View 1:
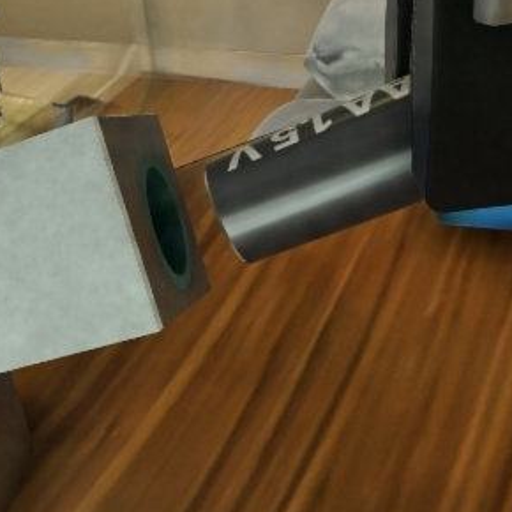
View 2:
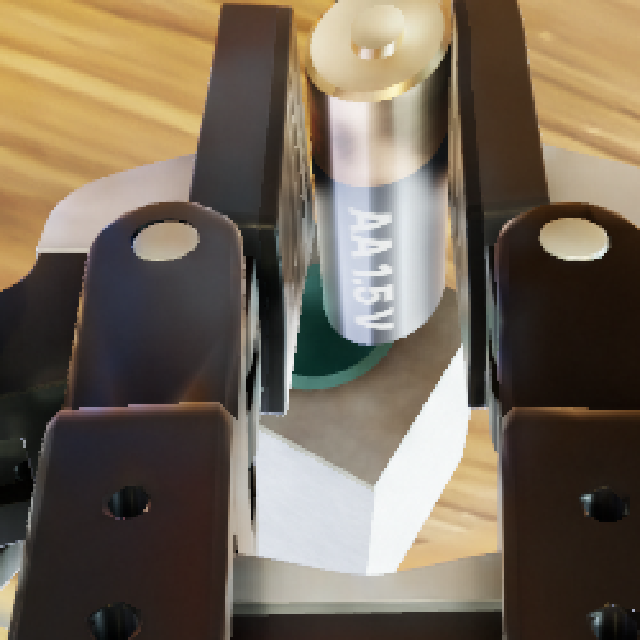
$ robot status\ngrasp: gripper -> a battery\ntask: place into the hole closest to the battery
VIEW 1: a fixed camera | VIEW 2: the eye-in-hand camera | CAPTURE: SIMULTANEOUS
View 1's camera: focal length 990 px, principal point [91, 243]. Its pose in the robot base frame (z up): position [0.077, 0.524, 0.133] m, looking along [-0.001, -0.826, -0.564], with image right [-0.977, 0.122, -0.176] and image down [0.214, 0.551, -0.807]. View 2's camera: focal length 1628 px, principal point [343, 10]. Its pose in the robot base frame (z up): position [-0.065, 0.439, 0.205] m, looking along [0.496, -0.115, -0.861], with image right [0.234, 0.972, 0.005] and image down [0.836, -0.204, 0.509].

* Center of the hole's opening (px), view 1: [166, 220]
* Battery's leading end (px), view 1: [223, 214]
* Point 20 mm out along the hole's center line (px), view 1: [300, 180]
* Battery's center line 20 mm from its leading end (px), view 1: [367, 155]
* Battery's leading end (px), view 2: [383, 295]
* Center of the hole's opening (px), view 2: [326, 324]
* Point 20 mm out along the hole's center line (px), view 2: [331, 226]
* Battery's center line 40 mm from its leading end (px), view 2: [378, 89]
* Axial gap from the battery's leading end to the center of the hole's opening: 10.0 mm
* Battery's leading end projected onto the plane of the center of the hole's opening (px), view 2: [379, 341]
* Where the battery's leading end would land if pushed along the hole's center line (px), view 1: [155, 234]
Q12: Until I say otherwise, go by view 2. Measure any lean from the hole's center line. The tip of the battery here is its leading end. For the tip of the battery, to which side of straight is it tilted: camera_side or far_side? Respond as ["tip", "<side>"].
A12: ["tip", "far_side"]
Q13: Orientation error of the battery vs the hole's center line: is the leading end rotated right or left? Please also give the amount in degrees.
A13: Right, 4 deg
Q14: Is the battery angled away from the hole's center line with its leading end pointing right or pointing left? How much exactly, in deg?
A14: Right, 4 deg
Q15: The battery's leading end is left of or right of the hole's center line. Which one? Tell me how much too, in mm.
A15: Right, 6.7 mm
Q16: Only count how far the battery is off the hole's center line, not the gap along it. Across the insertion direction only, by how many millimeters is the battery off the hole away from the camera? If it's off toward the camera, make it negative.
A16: -1.9 mm
